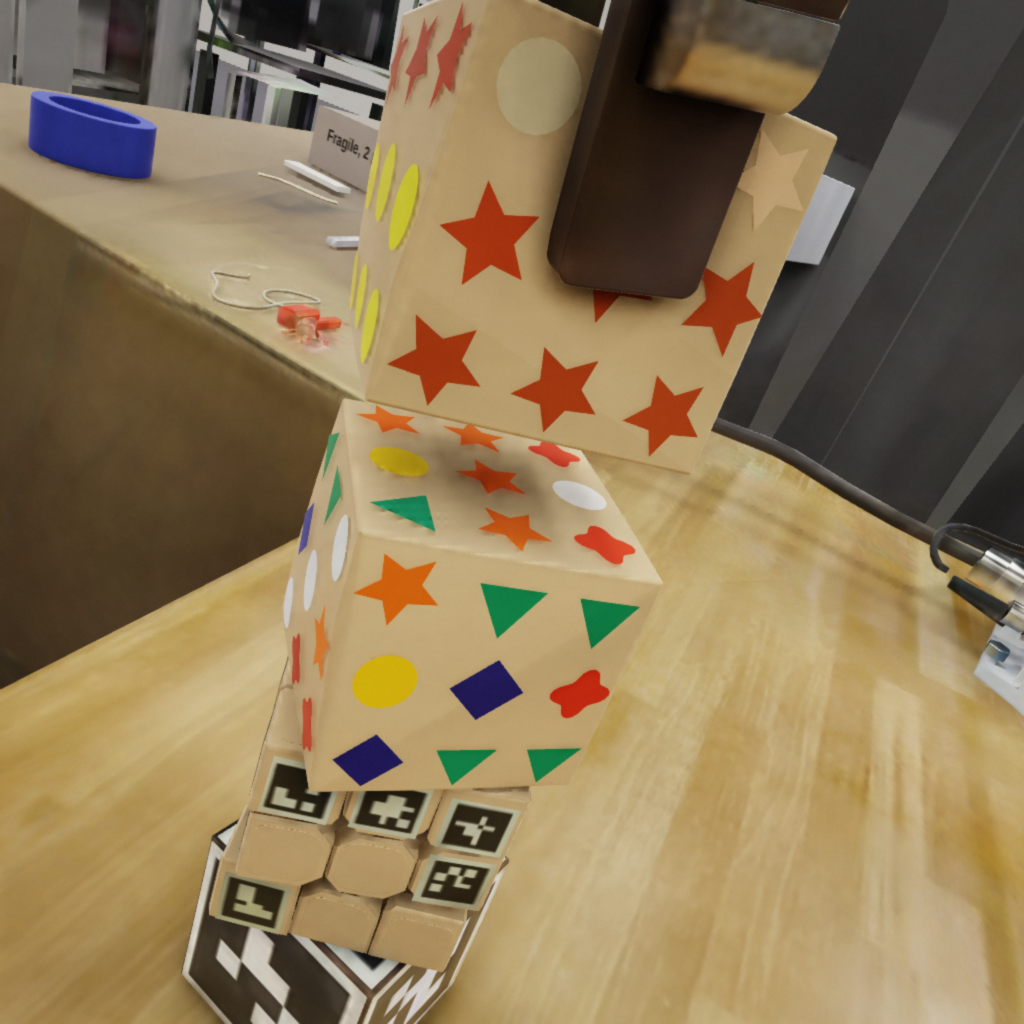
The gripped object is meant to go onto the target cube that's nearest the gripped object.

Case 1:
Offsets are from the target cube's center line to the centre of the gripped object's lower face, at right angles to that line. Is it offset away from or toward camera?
Toward
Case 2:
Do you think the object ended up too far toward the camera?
Yes
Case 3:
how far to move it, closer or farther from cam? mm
farther, 4 mm
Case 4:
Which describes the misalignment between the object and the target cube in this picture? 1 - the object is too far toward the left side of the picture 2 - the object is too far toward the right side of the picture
1
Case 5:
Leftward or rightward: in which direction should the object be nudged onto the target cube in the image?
Rightward
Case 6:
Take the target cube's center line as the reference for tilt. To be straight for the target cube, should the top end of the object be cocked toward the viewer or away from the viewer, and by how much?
Toward the viewer, 4°
